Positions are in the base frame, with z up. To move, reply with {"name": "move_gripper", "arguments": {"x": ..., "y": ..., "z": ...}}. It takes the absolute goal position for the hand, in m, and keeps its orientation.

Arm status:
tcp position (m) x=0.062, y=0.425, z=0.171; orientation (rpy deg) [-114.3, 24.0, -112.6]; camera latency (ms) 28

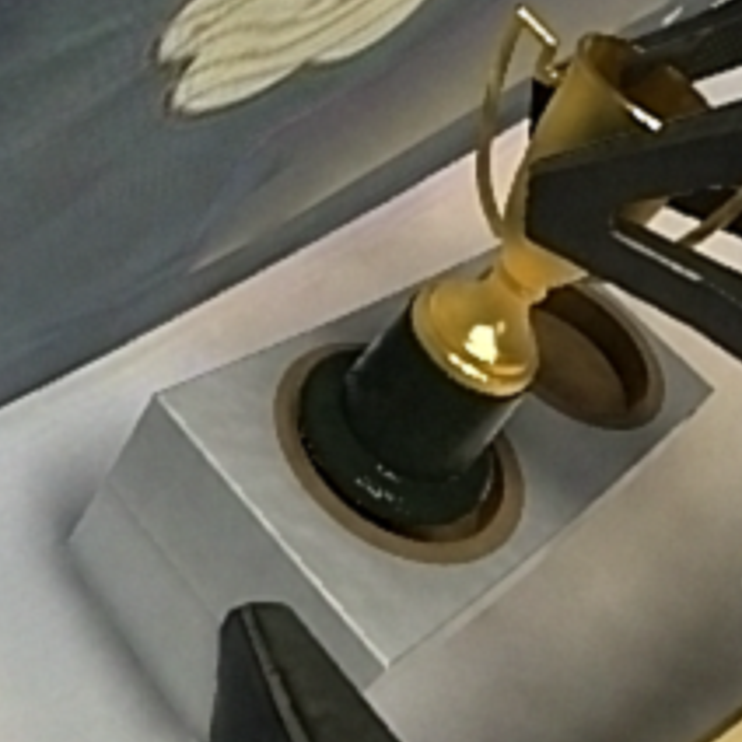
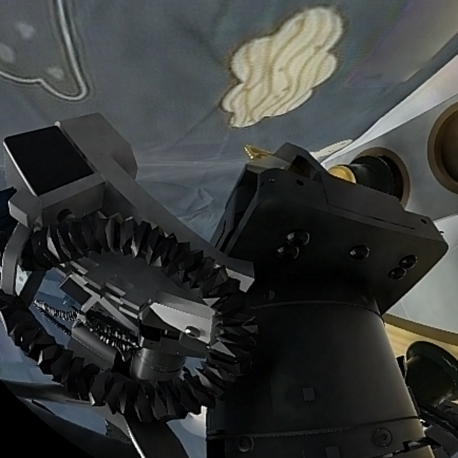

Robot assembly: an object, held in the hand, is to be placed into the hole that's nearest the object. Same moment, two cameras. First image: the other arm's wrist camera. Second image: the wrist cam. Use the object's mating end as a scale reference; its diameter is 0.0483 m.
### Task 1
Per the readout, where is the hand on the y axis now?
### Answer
0.425
